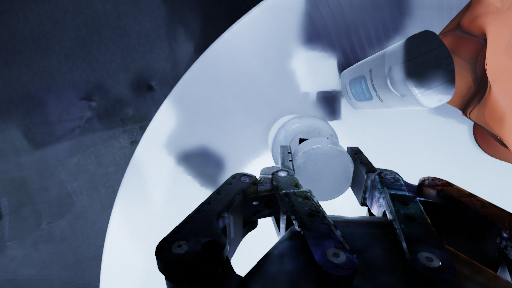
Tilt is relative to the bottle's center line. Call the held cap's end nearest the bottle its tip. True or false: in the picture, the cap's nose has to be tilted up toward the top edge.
False

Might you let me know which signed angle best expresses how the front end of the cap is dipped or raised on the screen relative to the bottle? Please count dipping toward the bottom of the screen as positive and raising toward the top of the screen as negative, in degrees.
-15°

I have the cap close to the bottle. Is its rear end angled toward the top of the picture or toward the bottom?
Bottom

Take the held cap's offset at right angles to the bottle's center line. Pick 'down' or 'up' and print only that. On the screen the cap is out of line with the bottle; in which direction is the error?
down
